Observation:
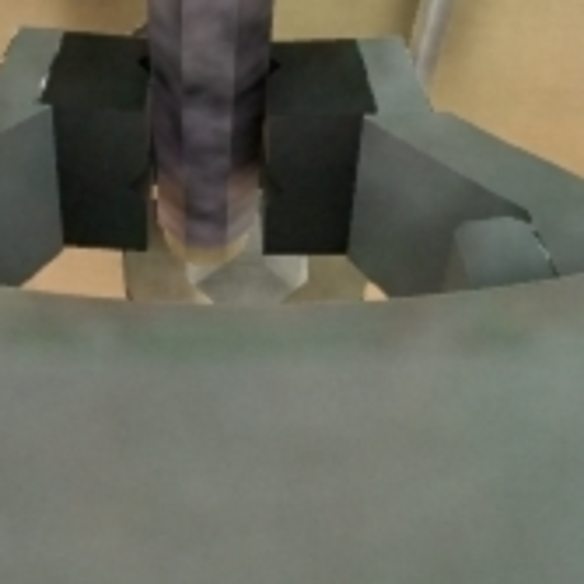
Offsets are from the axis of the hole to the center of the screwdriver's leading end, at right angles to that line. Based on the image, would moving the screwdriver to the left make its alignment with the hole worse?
Yes
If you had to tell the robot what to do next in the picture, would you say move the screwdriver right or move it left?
I'd say move it right.
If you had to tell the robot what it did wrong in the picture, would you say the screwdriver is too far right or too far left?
I'd say it's too far left.
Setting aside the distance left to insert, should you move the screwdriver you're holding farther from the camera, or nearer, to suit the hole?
Farther
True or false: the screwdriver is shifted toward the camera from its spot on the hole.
True
